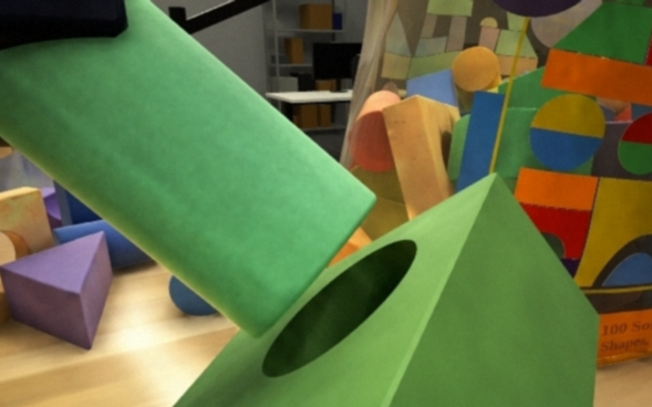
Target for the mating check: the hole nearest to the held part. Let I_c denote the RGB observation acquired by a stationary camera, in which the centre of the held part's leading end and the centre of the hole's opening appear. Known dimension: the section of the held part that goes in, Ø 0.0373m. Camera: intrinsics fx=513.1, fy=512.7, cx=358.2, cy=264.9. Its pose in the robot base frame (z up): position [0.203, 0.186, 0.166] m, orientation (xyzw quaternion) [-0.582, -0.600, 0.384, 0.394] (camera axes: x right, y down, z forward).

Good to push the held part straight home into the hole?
No. Tilt the held part's rear end 9° to the right and 7° nearer to the camera, pivoting on its leading end. Move the held part 0.17 cm to the left. Then push it straight in.
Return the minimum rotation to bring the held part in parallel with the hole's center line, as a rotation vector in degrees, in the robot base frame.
[-11, 4, 2]
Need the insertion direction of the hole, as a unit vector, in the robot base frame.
[0.08, 0.65, -0.76]
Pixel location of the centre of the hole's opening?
[337, 303]
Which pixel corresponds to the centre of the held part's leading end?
[318, 268]
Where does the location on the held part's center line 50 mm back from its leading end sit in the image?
[116, 97]
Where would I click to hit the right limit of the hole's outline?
[411, 239]
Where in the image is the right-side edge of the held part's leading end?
[378, 198]
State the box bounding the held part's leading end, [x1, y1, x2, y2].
[257, 198, 379, 341]
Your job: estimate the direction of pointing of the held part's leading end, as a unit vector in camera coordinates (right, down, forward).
[0.75, 0.65, 0.11]
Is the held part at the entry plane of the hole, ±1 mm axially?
no
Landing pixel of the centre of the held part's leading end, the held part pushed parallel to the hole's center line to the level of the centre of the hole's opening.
[344, 298]
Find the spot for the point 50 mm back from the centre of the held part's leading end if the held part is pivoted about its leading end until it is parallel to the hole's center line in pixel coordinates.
[137, 59]
